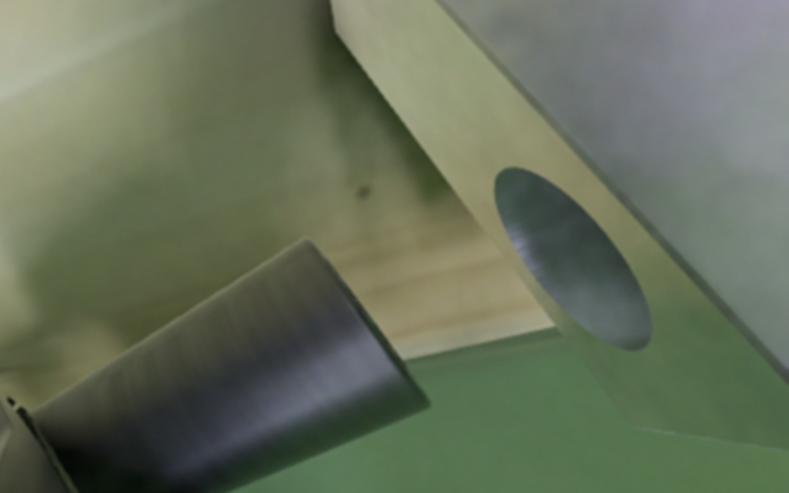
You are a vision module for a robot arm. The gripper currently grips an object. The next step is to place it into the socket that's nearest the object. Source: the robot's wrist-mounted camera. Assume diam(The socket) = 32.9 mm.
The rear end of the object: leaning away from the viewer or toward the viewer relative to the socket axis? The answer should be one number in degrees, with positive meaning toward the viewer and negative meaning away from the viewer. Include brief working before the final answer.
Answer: If it were straight, the object would be seen about 88° from end-on
It's seen about 91° from end-on
Its rear end leans 91 - 88 = 3° away from the viewer, so its leading end points toward the viewer
Answer: -3

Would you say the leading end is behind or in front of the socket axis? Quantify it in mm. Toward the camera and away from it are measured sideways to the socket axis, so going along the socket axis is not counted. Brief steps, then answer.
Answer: Leading end at [367, 314], socket at [560, 255]
Gap along the axis ≈ 29.3 mm
Pushed straight in, it lands at [587, 226]
Its miss has a component of 40.4 px toward the viewer
Scale that way ≈ 2.99 px/mm
Offset = 40.4 / 2.99 = 13.5 mm
Answer: In front, 13.5 mm

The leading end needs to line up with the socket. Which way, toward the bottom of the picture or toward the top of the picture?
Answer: Down

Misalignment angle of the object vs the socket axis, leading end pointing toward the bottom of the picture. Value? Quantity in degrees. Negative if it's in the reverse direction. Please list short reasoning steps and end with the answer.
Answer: Leading end at [367, 314]
50 mm back along its center line: [134, 437]
If it were straight, that would be at [117, 413]
The difference has a component of 29.3 px toward the bottom of the picture
At about 5.05 px/mm, that's 29.3 / 5.05 = 5.8 mm
Its rear end leans asin(5.8 / 50) = 7° that way, so its leading end points toward the top of the picture
Answer: -7
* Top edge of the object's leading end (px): [309, 236]
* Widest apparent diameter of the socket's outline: 227 px
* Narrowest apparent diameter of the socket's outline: 83 px
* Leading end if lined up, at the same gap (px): [372, 327]
